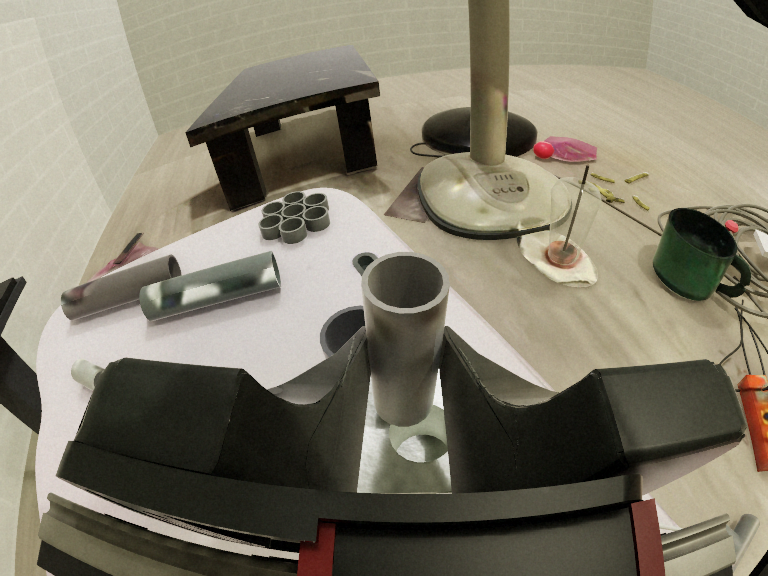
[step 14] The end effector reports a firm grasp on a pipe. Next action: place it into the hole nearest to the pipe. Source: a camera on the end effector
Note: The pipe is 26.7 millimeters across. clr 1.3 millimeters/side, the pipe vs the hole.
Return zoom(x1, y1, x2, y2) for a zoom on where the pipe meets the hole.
zoom(260, 230, 560, 530)
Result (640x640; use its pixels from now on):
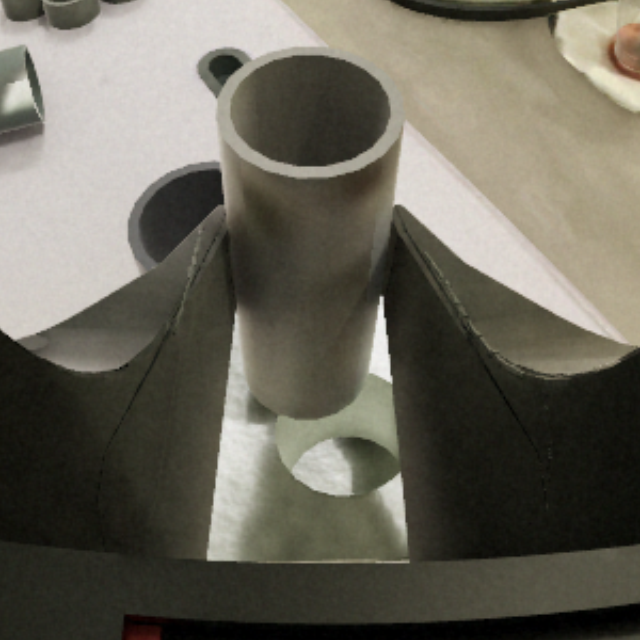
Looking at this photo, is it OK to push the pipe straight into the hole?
No. Tilt the pipe's top 3° left, pivoting on its lower end. Move the pipe 7.3 mm right and 14.6 mm to the near side. Then slide it straight in.
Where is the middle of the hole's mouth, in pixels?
(346, 430)
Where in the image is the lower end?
(306, 363)
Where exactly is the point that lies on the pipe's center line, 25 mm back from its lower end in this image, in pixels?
(307, 300)
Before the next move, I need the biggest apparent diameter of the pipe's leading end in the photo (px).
125
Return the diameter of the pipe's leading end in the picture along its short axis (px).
109
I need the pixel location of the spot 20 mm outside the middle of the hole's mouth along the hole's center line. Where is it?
(344, 386)
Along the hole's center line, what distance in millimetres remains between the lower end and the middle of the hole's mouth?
4.3 mm
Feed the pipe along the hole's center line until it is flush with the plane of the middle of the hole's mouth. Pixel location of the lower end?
(307, 372)
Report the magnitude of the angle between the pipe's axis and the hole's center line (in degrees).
4
